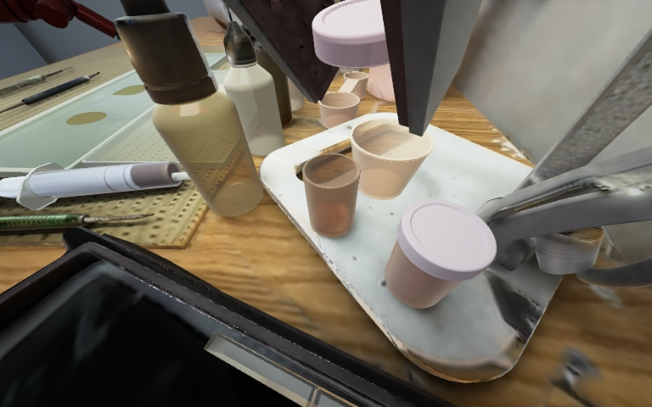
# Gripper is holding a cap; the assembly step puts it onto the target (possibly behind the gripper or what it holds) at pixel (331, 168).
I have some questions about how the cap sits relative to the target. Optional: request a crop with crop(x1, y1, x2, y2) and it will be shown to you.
crop(220, 0, 490, 270)
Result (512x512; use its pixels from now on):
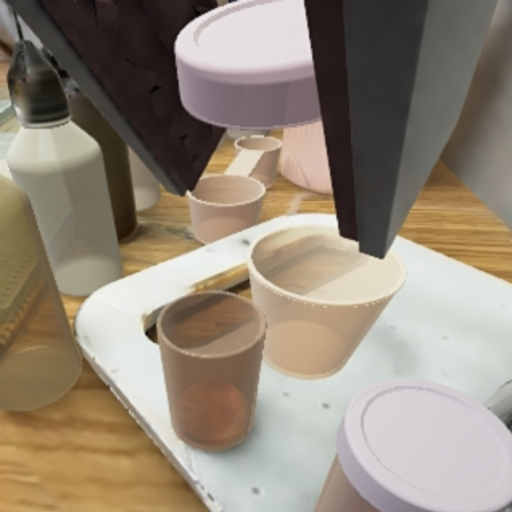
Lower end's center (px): (276, 83)
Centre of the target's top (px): (211, 320)
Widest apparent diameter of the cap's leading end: 201 px
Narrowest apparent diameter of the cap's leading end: 83 px
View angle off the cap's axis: 70°
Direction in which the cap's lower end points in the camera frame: [0.13, 0.54, 0.83]
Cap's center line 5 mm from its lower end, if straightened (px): (281, 28)
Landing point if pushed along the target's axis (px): (252, 325)
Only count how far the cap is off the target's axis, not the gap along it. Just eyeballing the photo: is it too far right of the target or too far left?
It's too far right.
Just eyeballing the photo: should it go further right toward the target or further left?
It should go further left.
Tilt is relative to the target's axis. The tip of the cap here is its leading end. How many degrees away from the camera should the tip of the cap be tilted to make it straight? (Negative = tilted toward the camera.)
-10°
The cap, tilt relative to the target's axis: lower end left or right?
Right
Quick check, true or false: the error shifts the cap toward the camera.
True
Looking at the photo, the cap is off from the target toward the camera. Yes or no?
Yes
